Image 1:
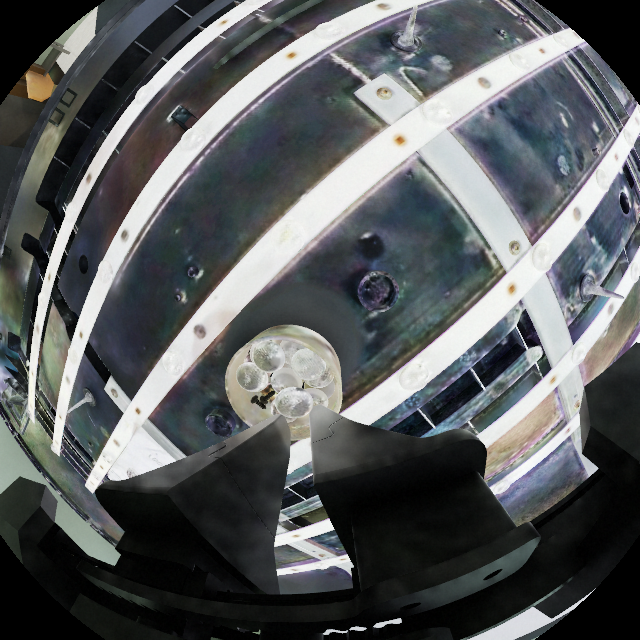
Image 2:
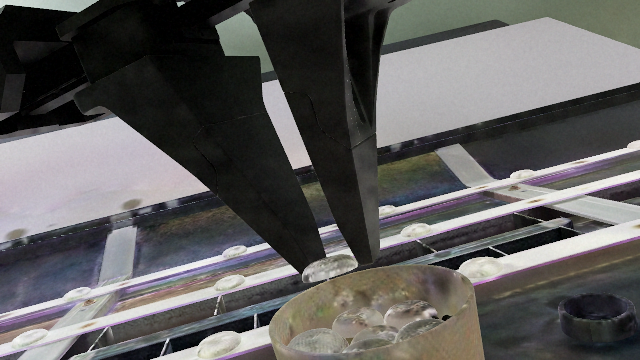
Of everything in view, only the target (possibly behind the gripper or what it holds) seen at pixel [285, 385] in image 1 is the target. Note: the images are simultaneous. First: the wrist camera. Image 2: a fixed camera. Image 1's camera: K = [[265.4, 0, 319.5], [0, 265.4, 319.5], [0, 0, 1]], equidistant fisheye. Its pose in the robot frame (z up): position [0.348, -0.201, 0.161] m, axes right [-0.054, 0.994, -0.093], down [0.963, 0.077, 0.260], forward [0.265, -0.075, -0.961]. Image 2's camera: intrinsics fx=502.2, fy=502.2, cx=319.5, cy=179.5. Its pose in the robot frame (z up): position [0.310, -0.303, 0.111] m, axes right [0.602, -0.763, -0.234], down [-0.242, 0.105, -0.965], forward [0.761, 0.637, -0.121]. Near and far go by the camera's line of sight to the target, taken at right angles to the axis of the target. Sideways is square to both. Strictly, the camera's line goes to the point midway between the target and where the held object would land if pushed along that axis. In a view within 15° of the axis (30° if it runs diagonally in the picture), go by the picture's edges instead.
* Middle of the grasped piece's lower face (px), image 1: [294, 401]
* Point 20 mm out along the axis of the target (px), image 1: [274, 408]
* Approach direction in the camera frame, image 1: [0.09, -0.26, 0.96]
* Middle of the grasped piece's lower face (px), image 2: [330, 273]
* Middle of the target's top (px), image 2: [375, 332]
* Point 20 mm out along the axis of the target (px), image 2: [358, 261]
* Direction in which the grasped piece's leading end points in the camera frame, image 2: [0.29, 0.95, -0.07]
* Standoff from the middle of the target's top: 17.9 mm
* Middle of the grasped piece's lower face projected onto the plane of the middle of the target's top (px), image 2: [346, 335]
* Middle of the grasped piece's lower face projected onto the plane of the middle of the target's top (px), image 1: [300, 381]
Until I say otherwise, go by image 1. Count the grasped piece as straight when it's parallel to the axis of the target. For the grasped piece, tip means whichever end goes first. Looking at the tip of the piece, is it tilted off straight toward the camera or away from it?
Toward
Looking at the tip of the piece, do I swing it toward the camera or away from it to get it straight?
Away
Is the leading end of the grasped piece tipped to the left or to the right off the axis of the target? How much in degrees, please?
11 degrees left
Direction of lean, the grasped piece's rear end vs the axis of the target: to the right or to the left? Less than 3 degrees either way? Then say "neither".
Right
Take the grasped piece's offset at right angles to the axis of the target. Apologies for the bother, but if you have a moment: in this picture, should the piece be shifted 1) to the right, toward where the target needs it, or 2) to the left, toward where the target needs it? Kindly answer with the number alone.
2
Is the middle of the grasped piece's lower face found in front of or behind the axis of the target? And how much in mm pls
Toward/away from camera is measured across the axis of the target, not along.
5.4 mm in front
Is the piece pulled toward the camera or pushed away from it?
pulled
